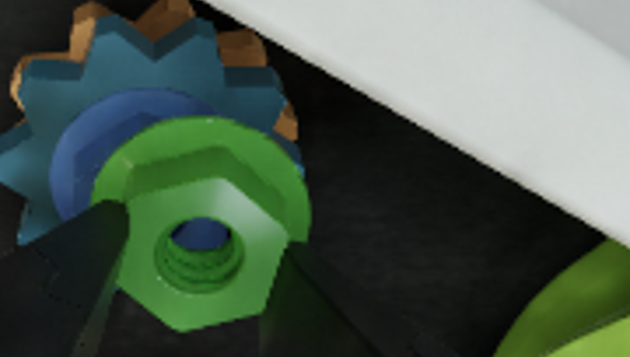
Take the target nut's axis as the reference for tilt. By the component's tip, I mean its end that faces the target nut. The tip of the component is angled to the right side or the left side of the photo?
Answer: It is angled to the right side.
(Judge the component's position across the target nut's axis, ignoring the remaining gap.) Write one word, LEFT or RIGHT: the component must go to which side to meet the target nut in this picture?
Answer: LEFT
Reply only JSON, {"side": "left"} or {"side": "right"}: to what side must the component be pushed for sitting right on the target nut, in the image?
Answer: {"side": "left"}
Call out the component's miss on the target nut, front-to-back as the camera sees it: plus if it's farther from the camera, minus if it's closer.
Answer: -3.7 mm
